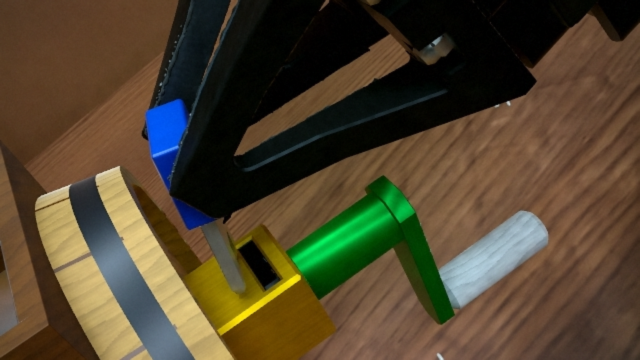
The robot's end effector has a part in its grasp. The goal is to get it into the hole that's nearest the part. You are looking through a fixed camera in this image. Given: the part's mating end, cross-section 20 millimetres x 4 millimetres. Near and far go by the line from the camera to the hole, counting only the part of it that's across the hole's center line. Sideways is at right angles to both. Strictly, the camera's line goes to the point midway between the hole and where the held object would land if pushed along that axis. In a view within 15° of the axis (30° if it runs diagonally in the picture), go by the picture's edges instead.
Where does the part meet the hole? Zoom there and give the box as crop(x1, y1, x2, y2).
crop(90, 60, 370, 340)
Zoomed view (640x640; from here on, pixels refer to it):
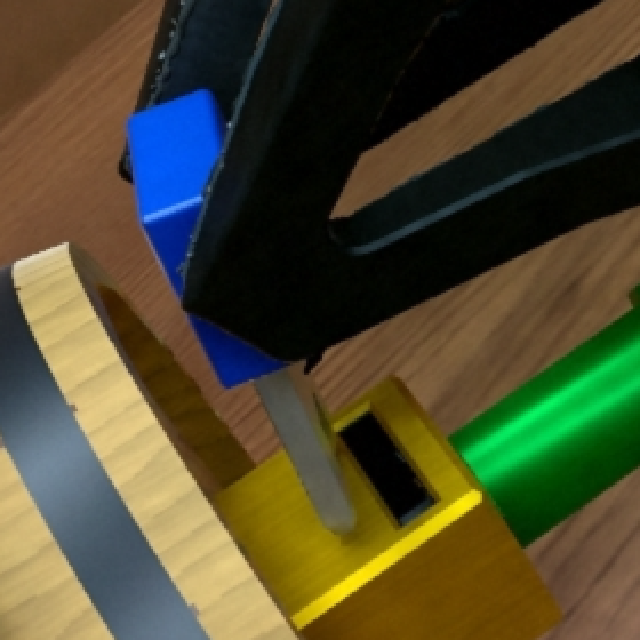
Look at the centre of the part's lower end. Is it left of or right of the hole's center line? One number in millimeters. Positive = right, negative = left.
-6
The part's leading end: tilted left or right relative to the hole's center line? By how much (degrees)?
8 deg left
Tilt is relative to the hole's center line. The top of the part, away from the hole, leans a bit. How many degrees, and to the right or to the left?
8° to the right
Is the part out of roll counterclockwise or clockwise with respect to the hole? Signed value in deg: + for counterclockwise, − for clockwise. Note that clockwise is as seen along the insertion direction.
-12
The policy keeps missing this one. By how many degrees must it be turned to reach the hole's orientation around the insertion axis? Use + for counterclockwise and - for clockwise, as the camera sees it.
12°
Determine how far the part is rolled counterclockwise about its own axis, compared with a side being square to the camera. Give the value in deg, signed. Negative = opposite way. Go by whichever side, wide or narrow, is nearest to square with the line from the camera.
-8
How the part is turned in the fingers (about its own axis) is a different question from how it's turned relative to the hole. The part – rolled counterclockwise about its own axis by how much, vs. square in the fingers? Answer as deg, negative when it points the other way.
-9
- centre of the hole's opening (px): [382, 462]
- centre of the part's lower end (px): [334, 484]
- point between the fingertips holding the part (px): [199, 261]
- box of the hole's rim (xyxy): [332, 403, 436, 526]
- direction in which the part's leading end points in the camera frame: [0.25, 0.75, 0.61]
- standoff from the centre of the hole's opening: 2 mm
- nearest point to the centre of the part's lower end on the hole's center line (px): [377, 455]
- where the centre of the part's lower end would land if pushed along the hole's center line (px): [340, 492]
